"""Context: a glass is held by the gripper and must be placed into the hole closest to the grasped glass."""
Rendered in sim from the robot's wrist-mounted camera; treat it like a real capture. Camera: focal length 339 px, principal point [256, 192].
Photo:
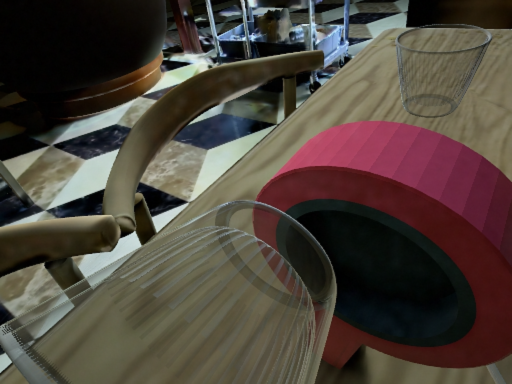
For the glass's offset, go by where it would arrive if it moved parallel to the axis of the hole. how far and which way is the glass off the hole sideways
32.2 mm left
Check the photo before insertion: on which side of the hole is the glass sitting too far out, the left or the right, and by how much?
The left, 32.2 mm
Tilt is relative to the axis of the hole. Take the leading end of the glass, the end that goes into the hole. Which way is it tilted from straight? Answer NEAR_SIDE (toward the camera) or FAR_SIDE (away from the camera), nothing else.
FAR_SIDE
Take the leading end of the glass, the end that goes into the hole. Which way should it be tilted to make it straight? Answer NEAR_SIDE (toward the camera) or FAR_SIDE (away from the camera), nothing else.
NEAR_SIDE
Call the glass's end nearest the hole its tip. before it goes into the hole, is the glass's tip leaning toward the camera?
no
